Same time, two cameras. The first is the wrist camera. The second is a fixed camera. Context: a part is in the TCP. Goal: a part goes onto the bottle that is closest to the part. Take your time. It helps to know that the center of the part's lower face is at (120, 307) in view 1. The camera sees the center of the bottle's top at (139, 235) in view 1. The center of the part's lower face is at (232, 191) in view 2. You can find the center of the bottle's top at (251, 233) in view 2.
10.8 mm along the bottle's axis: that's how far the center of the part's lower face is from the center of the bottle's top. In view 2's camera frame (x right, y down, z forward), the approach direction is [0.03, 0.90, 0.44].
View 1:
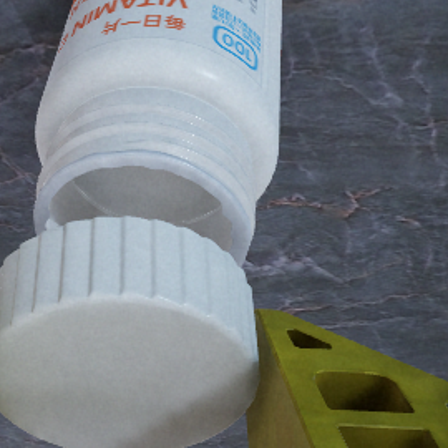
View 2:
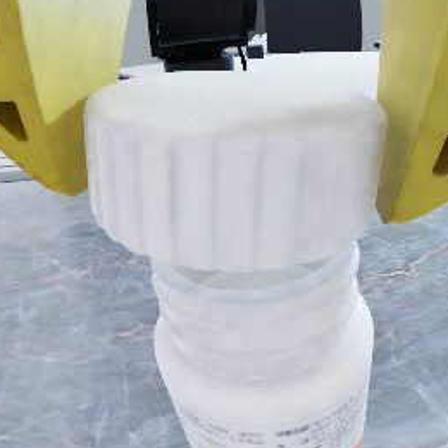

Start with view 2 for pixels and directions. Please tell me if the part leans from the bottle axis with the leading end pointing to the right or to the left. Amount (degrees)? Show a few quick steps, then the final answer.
Leading end at (232, 191)
10 mm back along its center line: (235, 126)
If it were straight, that would be at (226, 126)
The difference has a component of 9.1 px to the right
At about 7.13 px/mm, that's 9.1 / 7.13 = 1.3 mm
Its back end leans asin(1.3 / 10) = 7° that way, so its leading end points to the left
Answer: left, 7 degrees

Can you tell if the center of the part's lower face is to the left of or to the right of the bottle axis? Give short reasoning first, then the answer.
Leading end at (232, 191), bottle at (251, 233)
Gap along the axis ≈ 10.8 mm
Pushed straight on, it lands at (240, 251)
Its miss has a component of 13.3 px to the left
Scale that way ≈ 6.02 px/mm
Offset = 13.3 / 6.02 = 2.2 mm
Answer: left

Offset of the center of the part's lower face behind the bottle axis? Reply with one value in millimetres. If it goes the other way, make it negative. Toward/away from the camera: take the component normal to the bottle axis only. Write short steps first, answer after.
View 2: leading end at (232, 191), bottle at (251, 233)
View 1: leading end at (120, 307), bottle at (139, 235)
Let g be the gap along the axis, d the offset away from view 2's camera, and s the offset to the right in view 2
s ≈ -2.2 mm
In view 2 it looks 6.5 mm out along the axis: 0.86 g + 0.51 d + 0.01 s = 6.5
In view 1 it looks 11.8 mm out along the axis: 0.74 g - 0.65 d - 0.14 s = 11.8
Solving: g = 10.8 mm, d = -5.4 mm
Answer: -5.4
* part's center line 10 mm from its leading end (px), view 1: (119, 359)
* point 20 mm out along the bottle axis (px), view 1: (122, 334)
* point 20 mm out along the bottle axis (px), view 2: (240, 119)
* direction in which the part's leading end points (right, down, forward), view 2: [-0.10, 0.90, 0.41]
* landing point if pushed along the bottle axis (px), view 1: (129, 257)
